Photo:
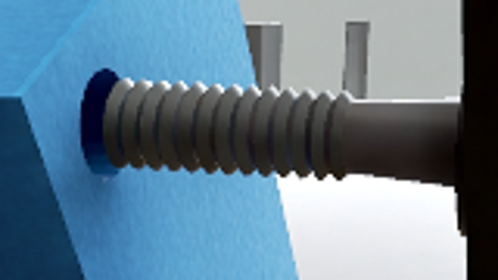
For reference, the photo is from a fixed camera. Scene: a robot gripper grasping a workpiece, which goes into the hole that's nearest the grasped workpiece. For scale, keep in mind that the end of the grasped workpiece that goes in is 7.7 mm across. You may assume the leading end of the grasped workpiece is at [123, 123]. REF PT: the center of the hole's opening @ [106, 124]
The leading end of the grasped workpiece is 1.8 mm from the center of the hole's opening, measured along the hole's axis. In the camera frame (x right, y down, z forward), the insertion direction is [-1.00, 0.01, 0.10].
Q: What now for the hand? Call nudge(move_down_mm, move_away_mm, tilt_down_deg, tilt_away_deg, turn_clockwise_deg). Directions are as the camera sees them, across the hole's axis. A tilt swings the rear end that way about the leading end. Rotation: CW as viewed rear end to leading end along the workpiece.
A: nudge(0.1, 0.6, -4, 0, 0)
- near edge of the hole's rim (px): [79, 124]
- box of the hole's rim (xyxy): [79, 68, 130, 181]
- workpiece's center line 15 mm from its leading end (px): [293, 133]
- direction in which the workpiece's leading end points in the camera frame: [-0.99, -0.06, 0.09]
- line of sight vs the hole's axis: 64 deg
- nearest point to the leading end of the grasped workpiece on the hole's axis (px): [126, 124]
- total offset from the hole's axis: 0.6 mm
